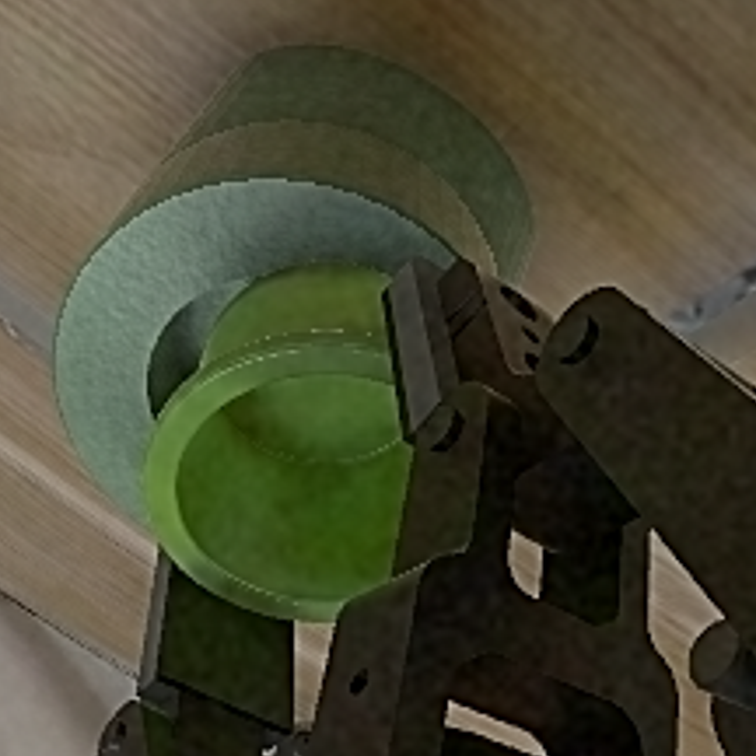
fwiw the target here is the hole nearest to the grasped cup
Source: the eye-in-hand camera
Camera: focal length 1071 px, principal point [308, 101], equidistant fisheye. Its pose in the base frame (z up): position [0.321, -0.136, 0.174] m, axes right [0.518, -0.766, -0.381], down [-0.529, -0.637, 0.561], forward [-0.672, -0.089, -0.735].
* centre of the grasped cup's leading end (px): [326, 366]
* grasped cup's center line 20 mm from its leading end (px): [326, 437]
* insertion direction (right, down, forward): [0.09, -0.25, 0.96]
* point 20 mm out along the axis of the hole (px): [263, 460]
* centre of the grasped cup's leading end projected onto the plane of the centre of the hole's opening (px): [328, 353]
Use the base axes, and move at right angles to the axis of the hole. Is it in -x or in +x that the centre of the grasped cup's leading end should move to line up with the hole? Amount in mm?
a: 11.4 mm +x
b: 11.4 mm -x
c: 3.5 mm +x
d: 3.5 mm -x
b
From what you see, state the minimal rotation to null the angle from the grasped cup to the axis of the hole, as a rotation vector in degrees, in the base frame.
[-5, 0, 3]
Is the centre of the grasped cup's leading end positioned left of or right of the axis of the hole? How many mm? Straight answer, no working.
7.0 mm right
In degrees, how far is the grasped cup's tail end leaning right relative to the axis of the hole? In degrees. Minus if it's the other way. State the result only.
5
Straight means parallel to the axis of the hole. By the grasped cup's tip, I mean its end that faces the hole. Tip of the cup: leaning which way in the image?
Left
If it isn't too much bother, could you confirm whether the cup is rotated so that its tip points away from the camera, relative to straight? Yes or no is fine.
No
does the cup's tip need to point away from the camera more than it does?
yes
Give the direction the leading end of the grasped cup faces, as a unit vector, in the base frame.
[-0.46, 0.11, -0.88]
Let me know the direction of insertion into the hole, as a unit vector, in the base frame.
[-0.47, 0.00, -0.88]
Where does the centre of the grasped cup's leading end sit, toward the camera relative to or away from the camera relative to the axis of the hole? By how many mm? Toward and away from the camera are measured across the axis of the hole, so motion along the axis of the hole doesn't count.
10.9 mm toward
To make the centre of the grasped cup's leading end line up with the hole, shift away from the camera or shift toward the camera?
away
